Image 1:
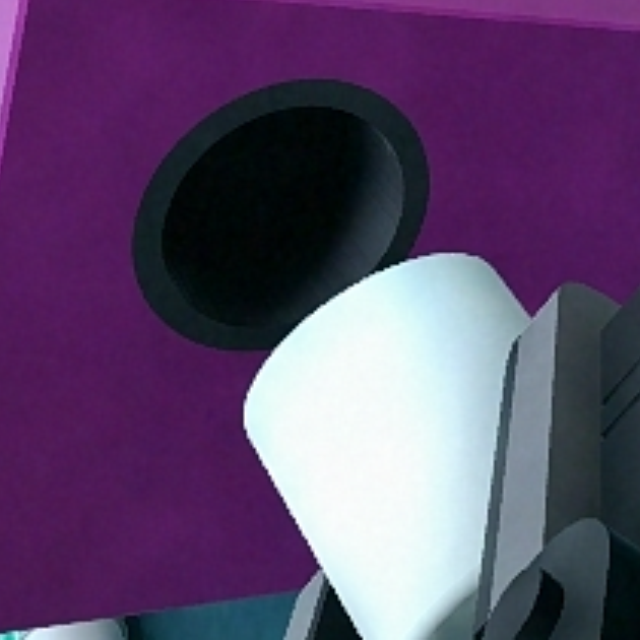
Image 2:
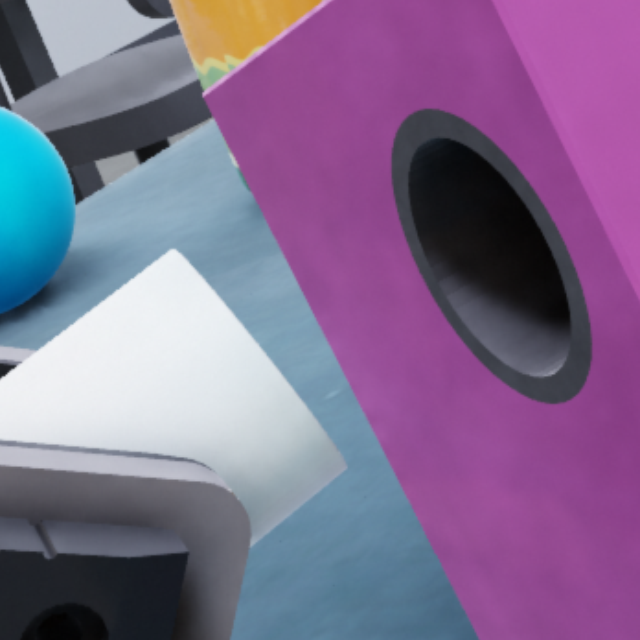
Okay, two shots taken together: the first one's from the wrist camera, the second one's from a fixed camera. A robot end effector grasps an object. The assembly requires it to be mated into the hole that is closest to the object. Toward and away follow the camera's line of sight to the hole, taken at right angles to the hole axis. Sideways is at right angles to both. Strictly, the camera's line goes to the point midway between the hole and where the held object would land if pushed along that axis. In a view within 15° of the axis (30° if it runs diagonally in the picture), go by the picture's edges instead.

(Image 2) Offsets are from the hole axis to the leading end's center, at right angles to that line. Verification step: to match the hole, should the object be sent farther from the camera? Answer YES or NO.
YES

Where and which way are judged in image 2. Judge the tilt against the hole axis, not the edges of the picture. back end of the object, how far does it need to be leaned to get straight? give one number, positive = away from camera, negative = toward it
-15°

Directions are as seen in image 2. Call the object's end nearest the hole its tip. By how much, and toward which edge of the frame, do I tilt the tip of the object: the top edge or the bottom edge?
10° toward the bottom edge

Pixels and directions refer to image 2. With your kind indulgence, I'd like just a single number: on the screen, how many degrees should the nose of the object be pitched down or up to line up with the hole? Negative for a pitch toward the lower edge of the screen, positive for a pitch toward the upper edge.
-10°

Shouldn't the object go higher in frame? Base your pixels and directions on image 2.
No

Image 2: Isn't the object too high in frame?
Yes

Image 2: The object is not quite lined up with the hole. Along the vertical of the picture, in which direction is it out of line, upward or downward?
Upward
